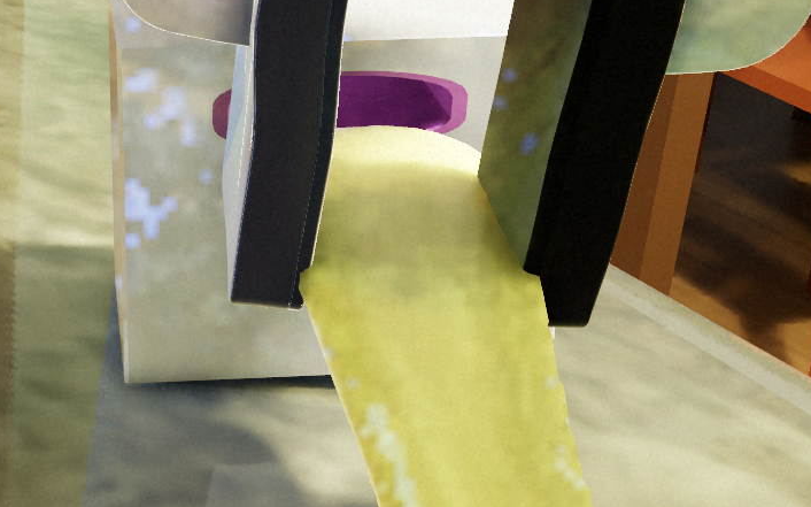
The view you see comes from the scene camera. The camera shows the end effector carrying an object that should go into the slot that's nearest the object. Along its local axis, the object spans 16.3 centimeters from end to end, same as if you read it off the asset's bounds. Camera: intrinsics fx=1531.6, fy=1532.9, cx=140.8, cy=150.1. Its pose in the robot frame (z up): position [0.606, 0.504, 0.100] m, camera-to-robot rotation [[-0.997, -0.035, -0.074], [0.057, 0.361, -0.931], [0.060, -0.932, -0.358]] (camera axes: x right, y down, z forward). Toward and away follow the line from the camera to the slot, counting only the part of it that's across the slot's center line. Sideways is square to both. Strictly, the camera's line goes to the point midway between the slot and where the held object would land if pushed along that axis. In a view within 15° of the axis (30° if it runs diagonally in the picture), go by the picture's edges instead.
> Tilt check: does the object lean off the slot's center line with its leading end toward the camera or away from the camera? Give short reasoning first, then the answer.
Leading end at (367, 134)
50 mm back along its center line: (456, 339)
If it were straight, that would be at (486, 351)
The difference has a component of 24.1 px toward the camera
At about 10.72 px/mm, that's 24.1 / 10.72 = 2.2 mm
Its rear end leans asin(2.2 / 50) = 3° that way, so its leading end points away from the camera
=> away
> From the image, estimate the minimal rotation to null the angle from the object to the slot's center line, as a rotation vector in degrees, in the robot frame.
[-1, 0, 3]
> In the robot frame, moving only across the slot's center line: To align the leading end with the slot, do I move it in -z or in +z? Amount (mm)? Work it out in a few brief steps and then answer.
Move right ≈ -1.4 mm, along [-0.84, 0.00, 0.54]
Move away from the camera ≈ 3.1 mm, along [-0.54, 0.00, -0.84]
z: -1.4 × 0.54 + 3.1 × -0.84 = -3.4 mm
=> -z, 3.4 mm
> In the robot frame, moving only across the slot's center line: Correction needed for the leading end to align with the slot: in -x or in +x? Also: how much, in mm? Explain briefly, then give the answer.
Move right ≈ -1.4 mm, along [-0.84, 0.00, 0.54]
Move away from the camera ≈ 3.1 mm, along [-0.54, 0.00, -0.84]
x: -1.4 × -0.84 + 3.1 × -0.54 = -0.5 mm
=> -x, 0.5 mm
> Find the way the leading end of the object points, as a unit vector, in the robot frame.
[-0.05, -1.00, -0.02]
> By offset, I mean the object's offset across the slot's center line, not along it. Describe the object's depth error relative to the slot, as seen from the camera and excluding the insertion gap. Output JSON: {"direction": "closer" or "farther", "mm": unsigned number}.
{"direction": "closer", "mm": 3.1}
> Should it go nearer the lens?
No
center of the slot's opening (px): (340, 110)
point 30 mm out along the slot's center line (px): (391, 207)
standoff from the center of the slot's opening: 17.2 mm
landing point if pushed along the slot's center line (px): (339, 84)
